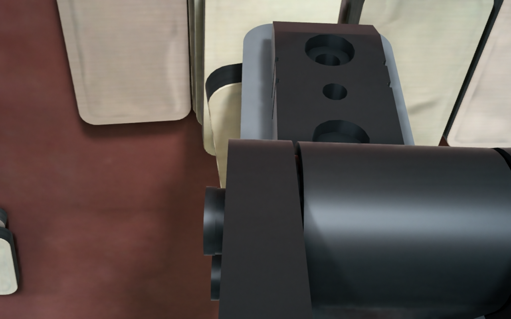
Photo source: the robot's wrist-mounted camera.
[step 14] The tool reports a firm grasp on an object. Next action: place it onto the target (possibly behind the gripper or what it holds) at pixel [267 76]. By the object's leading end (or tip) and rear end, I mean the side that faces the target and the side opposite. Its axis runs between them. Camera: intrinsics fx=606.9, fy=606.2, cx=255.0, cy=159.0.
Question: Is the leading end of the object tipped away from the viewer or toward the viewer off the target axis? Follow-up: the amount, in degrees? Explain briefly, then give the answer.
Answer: Leading end at x=291, y=153
10 mm back along its center line: x=303, y=194
If it were straight, that would be at x=302, y=190
The difference has a component of 4.2 px away from the viewer
At about 3.81 px/mm, that's 4.2 / 3.81 = 1.1 mm
Its rear end leans asin(1.1 / 10) = 6° that way, so its leading end points toward the viewer
=> 6° toward
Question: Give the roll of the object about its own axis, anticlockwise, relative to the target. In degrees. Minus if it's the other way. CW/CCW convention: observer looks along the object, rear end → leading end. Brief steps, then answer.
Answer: Across its leading end, its midline runs from x=217, y=165 to x=365, y=141
Matched to the target, that would run from x=216, y=158 to x=364, y=148
So it's rolled about 8° anticlockwise
=> 8
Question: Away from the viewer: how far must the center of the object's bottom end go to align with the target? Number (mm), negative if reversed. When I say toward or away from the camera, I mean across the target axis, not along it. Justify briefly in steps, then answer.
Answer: Leading end at x=291, y=153, target at x=267, y=76
Gap along the axis ≈ 29.0 mm
Pushed straight on, it lands at x=267, y=67
Its miss has a component of 8.8 px toward the viewer
Scale that way ≈ 3.64 px/mm
Offset = 8.8 / 3.64 = 2.4 mm
=> 2.4
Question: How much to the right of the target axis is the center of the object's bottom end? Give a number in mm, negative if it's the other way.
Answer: 0.6
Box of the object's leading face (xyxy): [202, 41, 378, 235]
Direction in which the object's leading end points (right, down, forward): [-0.16, -0.74, 0.65]
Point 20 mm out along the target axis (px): x=283, y=132
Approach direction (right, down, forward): [-0.14, -0.67, 0.73]
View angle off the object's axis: 50°
